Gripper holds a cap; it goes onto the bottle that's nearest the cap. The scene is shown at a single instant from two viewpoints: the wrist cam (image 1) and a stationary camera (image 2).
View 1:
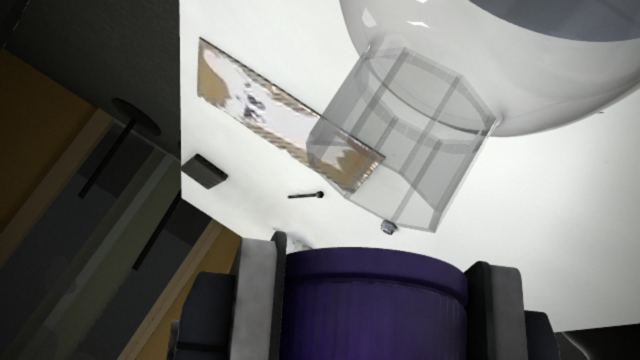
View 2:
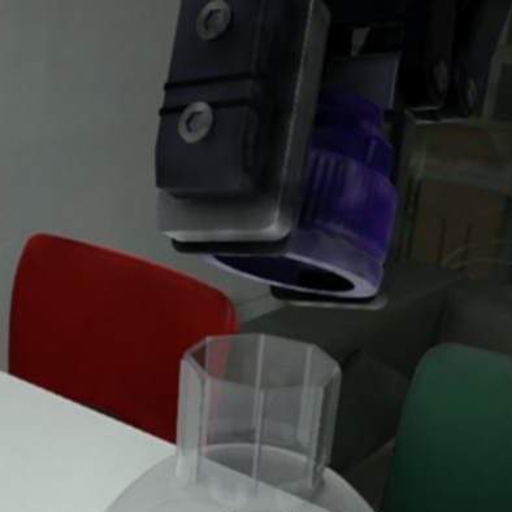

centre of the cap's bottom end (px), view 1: (365, 276)
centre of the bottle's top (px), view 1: (371, 187)
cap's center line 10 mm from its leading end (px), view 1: (362, 340)
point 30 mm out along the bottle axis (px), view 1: (275, 344)
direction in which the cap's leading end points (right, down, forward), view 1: [0.06, -0.92, 0.38]
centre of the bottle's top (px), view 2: (263, 360)
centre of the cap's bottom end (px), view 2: (283, 272)
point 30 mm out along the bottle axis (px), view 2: (279, 178)
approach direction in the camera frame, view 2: [-0.09, 0.90, 0.42]
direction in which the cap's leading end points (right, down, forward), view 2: [-0.23, 0.97, -0.03]
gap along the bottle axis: 13.7 mm
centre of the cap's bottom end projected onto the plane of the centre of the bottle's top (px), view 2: (275, 348)
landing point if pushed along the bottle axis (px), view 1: (406, 206)
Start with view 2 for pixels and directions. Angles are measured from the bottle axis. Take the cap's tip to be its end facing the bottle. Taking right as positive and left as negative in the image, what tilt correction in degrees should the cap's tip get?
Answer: 8°
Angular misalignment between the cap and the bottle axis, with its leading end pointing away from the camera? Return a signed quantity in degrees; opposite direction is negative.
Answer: -26
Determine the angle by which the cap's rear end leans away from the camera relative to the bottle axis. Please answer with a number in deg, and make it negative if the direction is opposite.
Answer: 26
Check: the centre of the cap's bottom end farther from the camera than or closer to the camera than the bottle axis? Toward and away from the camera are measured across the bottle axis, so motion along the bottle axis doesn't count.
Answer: farther
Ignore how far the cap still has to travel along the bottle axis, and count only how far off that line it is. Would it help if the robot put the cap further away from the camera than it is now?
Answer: No
